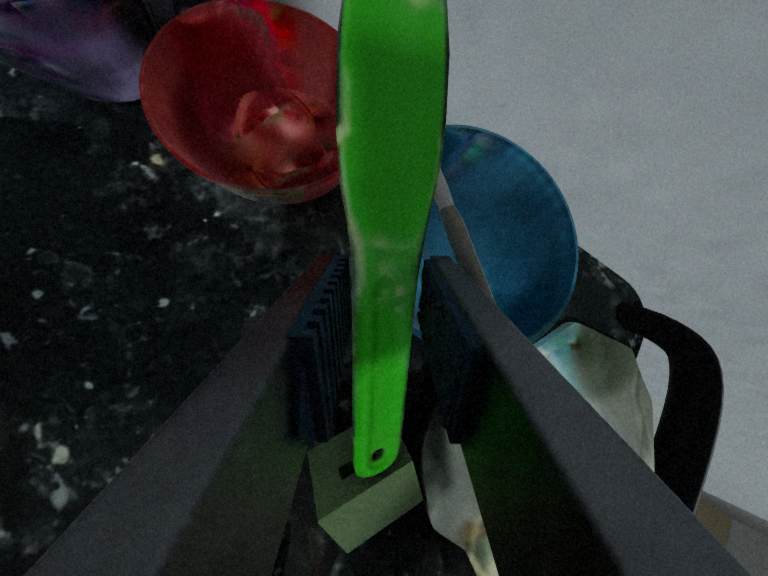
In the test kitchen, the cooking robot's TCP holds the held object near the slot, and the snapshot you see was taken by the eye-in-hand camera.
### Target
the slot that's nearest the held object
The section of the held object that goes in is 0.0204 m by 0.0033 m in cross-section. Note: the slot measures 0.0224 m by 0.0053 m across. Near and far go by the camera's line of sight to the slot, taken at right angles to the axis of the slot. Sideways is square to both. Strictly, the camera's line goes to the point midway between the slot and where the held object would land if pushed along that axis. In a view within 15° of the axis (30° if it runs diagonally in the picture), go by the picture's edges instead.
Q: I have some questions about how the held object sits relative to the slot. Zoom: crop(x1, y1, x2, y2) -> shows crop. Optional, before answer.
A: crop(220, 290, 470, 540)
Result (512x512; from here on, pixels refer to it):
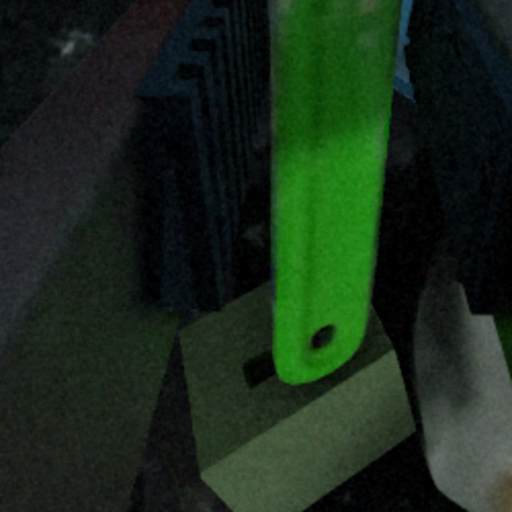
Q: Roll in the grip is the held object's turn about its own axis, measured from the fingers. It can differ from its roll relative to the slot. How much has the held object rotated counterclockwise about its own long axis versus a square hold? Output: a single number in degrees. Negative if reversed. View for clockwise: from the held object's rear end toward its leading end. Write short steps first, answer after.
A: Across its leading end, its midline runs from x=293, y=383 to x=346, y=356
Square in the fingers, that would run from x=291, y=368 to x=350, y=370
So it's rolled about 26° counterclockwise
So: 26
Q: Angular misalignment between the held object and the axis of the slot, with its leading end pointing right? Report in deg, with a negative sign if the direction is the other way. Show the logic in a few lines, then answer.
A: Leading end at x=321, y=369
50 mm back along its center line: x=332, y=163
If it were straight, that would be at x=251, y=216
The difference has a component of 98.3 px right
At about 6.55 px/mm, that's 98.3 / 6.55 = 15.0 mm
Its rear end leans asin(15.0 / 50) = 17° that way, so its leading end points left
So: -17
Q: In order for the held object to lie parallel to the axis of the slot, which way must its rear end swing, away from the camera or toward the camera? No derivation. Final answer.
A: Toward
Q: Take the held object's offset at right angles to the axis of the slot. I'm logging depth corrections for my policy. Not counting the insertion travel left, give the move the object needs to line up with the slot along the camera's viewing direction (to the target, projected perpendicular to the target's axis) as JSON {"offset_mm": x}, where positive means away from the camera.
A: {"offset_mm": 8.2}
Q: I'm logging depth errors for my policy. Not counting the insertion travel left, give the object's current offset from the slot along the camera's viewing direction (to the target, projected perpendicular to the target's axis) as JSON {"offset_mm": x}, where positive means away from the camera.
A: {"offset_mm": -8.2}
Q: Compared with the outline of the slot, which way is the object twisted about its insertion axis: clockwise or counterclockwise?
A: It's twisted counterclockwise.
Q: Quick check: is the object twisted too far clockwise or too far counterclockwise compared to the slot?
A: counterclockwise
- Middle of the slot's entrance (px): x=293, y=347
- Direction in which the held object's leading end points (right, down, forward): [-0.05, 0.94, 0.33]
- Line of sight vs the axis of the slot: 28°
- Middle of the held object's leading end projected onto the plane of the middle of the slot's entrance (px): x=323, y=376
